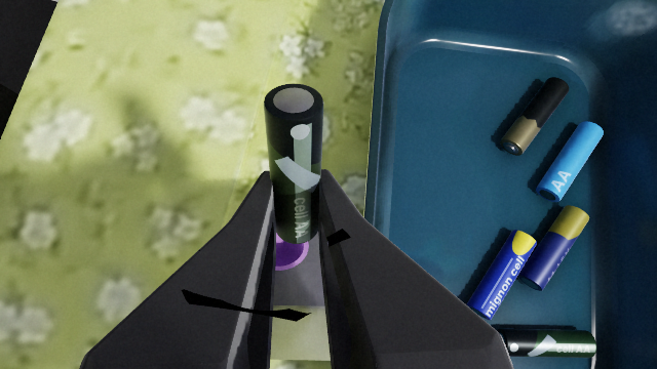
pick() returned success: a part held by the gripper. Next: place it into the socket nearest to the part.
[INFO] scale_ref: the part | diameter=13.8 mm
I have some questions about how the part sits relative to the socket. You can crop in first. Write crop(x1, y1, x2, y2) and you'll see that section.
crop(170, 90, 410, 330)
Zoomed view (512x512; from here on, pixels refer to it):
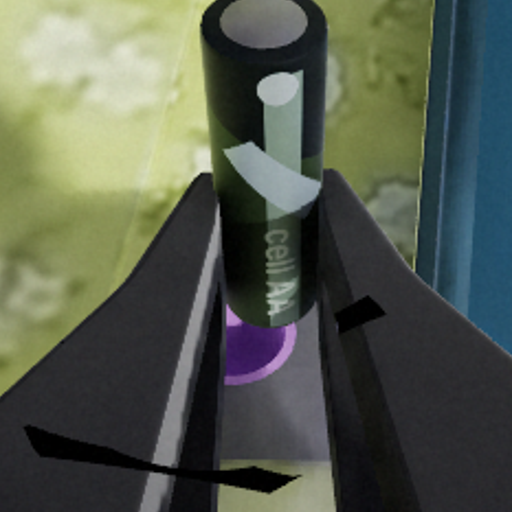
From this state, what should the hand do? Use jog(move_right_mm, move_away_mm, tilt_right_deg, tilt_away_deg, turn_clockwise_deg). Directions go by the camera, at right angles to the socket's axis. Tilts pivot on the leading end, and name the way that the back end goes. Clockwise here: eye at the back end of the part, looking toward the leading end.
jog(-6.0, 6.1, -2, 4, 0)
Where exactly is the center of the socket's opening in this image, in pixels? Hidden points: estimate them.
(235, 334)
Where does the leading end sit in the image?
(271, 296)
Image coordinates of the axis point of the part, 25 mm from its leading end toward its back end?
(268, 181)
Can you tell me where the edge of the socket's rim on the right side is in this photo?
(285, 328)
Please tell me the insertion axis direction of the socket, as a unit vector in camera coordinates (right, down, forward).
[0.00, 0.71, 0.70]
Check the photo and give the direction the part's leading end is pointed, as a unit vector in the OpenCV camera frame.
[-0.04, 0.66, 0.75]
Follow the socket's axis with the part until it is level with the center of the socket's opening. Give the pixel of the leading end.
(276, 360)
